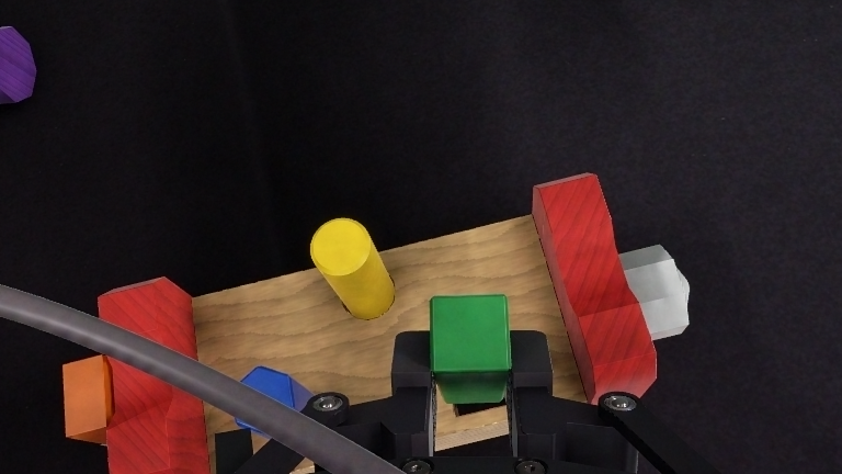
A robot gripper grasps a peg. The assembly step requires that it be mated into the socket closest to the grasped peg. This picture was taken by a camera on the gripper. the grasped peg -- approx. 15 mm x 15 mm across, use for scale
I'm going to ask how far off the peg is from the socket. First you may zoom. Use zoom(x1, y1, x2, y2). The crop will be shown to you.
zoom(380, 260, 580, 460)
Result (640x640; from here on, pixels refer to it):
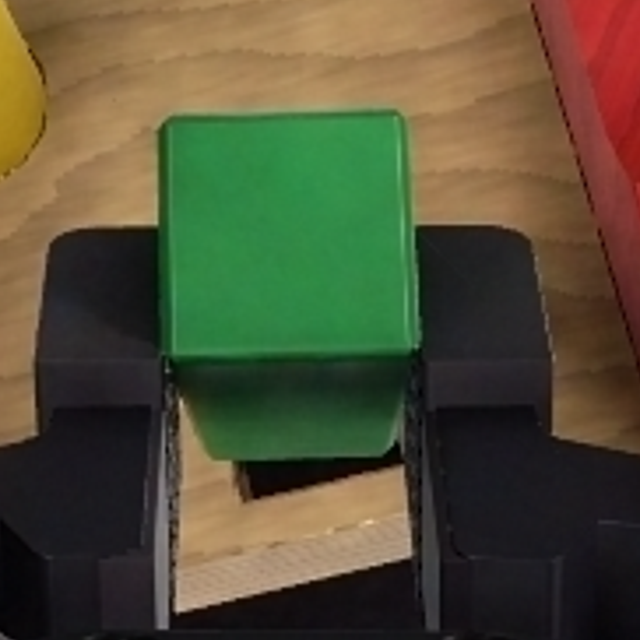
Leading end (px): (294, 363)
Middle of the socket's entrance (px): (306, 395)
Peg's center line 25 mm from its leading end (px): (291, 311)
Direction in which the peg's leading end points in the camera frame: [0.07, 0.31, 0.95]
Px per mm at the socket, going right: 11.3
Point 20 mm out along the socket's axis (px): (293, 350)
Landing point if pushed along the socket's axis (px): (309, 418)
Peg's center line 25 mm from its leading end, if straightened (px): (274, 293)
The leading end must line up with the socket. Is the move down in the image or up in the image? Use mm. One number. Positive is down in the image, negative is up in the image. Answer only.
-2.0
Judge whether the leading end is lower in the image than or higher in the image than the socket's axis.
Lower
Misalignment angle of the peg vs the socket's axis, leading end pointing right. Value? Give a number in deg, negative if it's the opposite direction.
-3
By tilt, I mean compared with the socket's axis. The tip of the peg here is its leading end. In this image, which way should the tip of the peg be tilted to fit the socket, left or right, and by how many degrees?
Right, 3 degrees
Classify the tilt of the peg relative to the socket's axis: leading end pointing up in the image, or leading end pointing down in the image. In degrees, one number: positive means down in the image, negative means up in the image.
-3
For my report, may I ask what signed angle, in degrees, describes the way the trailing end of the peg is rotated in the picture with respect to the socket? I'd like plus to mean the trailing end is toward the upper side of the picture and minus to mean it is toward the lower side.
-3°
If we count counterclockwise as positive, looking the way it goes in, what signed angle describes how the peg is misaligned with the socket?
-12°
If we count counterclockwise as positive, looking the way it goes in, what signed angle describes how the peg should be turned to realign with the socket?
12°
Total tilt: 4°
